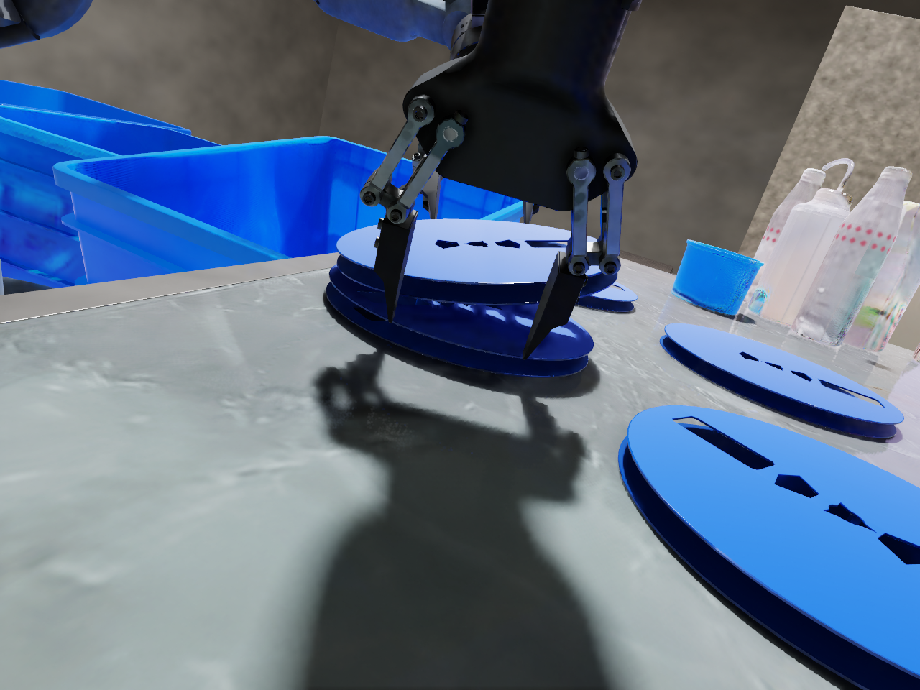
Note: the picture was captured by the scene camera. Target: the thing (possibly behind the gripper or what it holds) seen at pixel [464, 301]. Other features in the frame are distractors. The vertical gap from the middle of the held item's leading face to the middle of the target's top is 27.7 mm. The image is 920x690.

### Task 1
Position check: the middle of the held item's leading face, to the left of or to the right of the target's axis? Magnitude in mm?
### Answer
right, 1 mm

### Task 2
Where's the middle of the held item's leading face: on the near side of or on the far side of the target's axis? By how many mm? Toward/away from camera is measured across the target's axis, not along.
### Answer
Unclear from this view: probably between 3 mm to the near side and 9 mm to the far side. I'd look again from closer, or from another side.

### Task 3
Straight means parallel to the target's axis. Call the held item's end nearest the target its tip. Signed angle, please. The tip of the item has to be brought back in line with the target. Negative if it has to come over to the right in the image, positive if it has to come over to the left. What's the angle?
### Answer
13°

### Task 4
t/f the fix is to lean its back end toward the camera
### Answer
false

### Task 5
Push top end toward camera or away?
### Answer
away
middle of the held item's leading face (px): (476, 261)
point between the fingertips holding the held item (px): (479, 235)
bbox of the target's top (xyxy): [329, 258, 593, 359]
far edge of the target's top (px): (471, 275)
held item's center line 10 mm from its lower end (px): (477, 246)
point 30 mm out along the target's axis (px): (476, 258)
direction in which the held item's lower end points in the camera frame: [-0.04, 0.92, 0.38]
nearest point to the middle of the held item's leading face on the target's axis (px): (475, 261)
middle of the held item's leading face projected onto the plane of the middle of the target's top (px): (465, 301)
